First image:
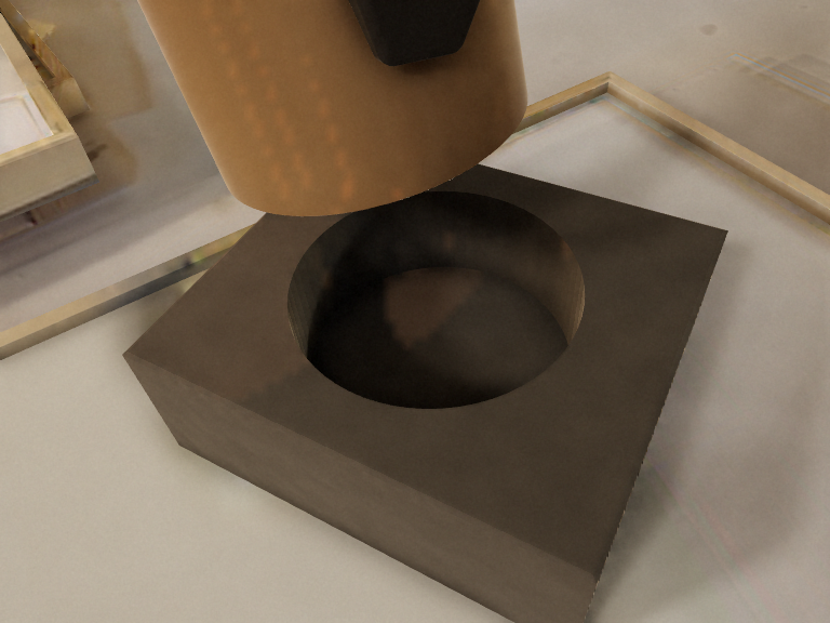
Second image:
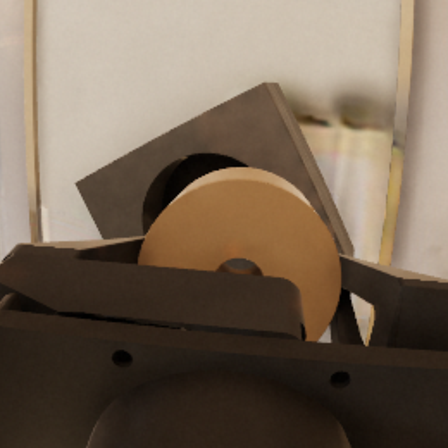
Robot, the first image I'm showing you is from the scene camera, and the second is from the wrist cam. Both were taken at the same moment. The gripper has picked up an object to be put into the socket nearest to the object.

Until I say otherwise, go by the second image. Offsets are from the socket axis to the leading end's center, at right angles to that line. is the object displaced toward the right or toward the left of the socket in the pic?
toward the right
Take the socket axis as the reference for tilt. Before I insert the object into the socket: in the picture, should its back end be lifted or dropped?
Dropped
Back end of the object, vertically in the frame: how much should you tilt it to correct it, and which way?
4°, down
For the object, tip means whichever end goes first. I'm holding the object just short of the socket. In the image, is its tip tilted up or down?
Down
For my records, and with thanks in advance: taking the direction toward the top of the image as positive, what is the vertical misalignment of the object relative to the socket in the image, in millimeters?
-1 mm
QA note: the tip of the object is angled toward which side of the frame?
Left
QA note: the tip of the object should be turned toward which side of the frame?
Right
